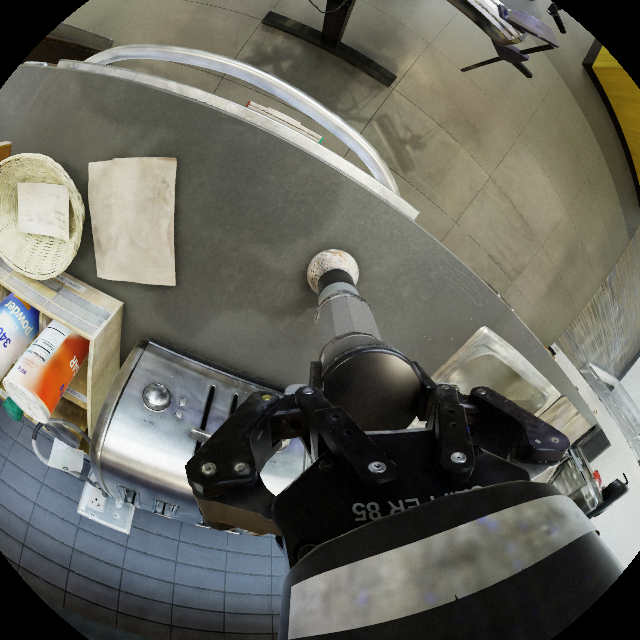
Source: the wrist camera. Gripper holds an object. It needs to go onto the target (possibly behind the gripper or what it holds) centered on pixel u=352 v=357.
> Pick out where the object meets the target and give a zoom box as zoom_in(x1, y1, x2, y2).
zoom_in(240, 280, 440, 480)
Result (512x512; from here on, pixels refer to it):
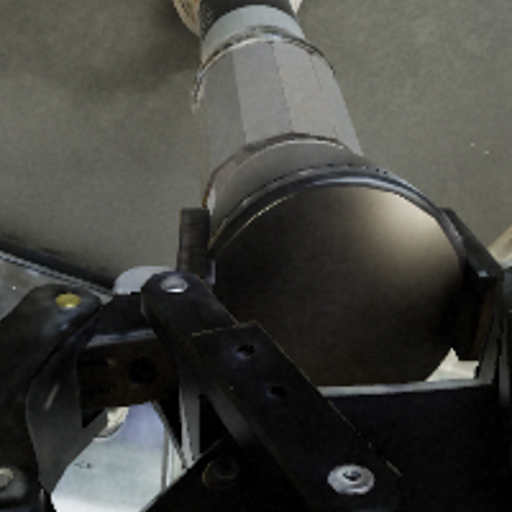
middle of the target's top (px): x=288, y=199
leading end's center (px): x=301, y=228
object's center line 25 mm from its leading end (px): x=315, y=263
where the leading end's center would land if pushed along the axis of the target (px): x=295, y=197

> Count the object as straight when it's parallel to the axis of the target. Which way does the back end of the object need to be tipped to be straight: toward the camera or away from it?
The back end needs to be tipped away from the camera.

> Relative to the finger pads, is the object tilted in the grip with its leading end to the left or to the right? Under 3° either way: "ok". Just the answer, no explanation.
ok

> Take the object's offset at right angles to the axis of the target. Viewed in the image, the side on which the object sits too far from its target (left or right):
Right

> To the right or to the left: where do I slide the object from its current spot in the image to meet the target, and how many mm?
To the left, 2 mm
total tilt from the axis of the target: 26°
